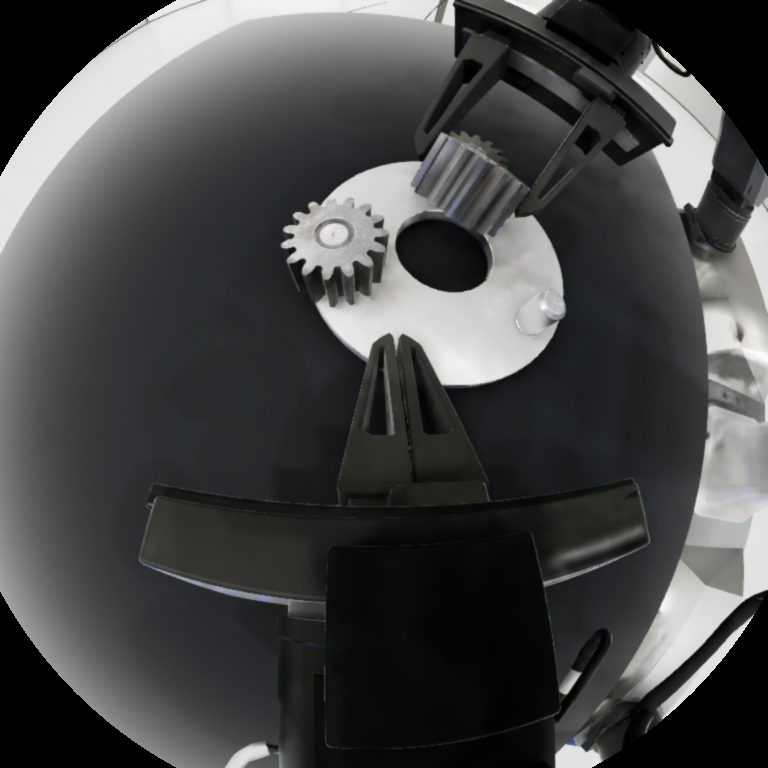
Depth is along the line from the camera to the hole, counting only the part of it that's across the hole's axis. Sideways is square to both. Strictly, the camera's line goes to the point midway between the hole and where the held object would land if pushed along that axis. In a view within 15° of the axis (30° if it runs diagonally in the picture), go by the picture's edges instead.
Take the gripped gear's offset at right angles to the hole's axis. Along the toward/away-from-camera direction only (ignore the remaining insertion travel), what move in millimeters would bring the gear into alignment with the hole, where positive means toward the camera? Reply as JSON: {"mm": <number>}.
{"mm": 2.9}

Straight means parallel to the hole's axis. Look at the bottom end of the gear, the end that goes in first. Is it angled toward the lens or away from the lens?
toward

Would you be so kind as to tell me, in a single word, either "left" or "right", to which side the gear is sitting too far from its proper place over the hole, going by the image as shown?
left

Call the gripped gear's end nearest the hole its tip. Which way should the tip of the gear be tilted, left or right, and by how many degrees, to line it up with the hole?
Right, 10 degrees
